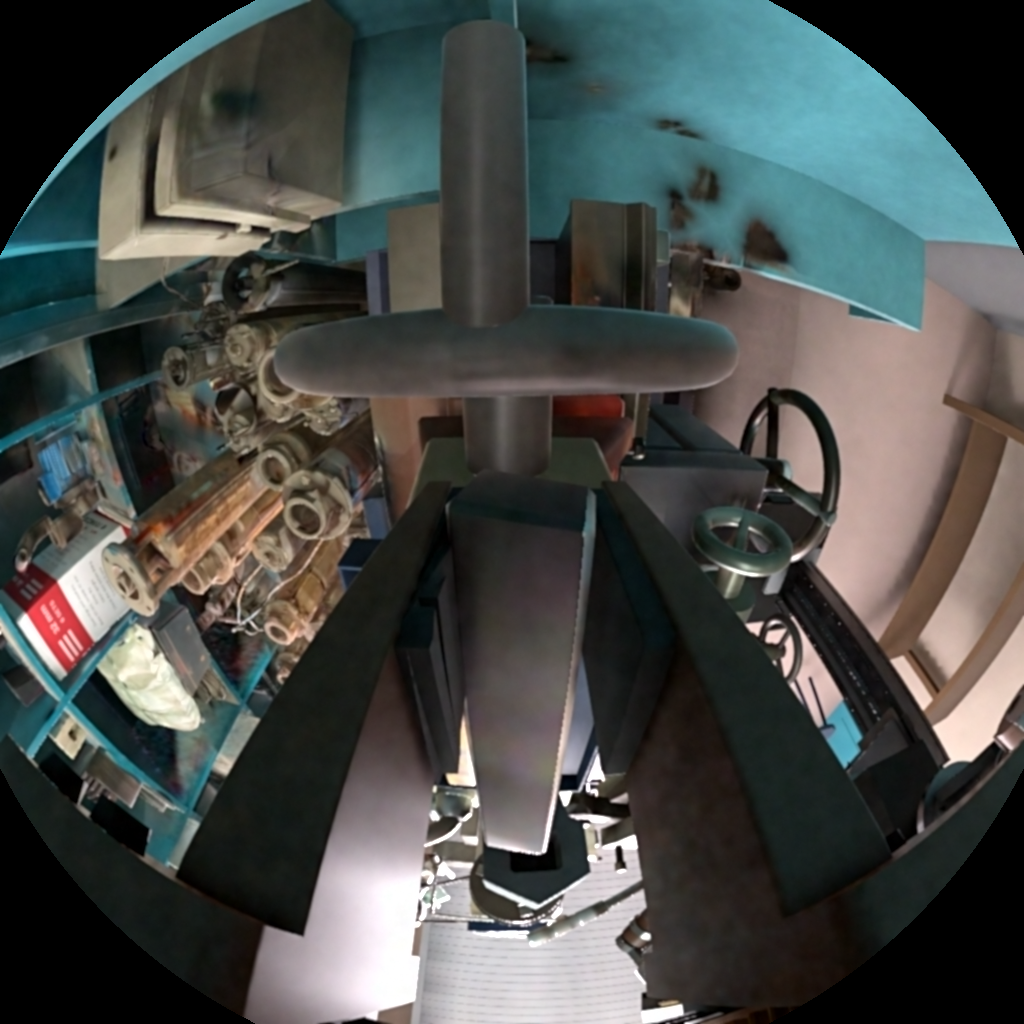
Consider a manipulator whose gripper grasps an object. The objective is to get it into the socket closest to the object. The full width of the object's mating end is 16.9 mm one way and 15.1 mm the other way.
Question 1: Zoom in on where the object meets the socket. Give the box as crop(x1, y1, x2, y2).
crop(420, 690, 620, 890)
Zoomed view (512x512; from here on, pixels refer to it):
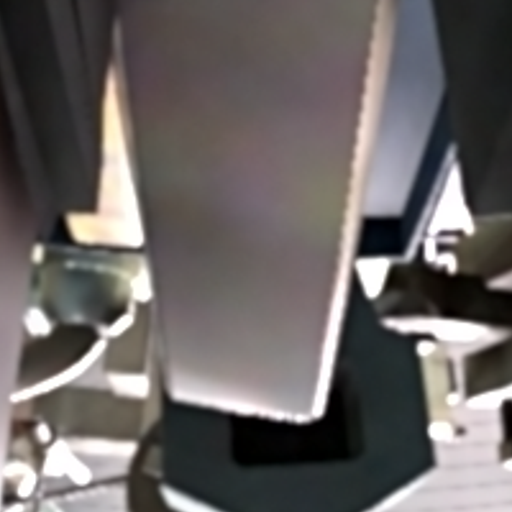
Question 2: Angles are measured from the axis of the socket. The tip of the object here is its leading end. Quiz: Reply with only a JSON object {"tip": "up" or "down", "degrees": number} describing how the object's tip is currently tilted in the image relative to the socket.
{"tip": "down", "degrees": 7}
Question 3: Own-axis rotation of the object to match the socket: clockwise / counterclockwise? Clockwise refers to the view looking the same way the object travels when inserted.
Counterclockwise
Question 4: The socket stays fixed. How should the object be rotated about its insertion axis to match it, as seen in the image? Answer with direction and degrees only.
counterclockwise 14 degrees
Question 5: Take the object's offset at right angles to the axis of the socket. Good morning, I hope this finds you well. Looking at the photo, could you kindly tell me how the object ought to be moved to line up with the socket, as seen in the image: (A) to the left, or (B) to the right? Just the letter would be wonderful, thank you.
B
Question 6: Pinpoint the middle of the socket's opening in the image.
[295, 412]
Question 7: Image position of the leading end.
[253, 356]
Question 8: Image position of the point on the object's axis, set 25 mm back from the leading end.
[259, 260]
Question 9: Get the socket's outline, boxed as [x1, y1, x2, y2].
[227, 357, 366, 467]
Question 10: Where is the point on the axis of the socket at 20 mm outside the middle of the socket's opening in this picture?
[304, 382]
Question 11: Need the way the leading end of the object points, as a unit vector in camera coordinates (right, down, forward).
[-0.01, 0.93, 0.37]
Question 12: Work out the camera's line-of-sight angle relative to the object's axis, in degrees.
22
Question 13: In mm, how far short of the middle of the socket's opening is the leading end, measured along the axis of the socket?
Hard to tell from nearly end-on: roughly 30 to 46 mm. A side view would settle it.
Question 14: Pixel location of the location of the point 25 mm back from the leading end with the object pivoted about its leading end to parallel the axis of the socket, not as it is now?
[258, 289]
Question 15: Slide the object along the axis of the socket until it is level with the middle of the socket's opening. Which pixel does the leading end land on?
[249, 413]
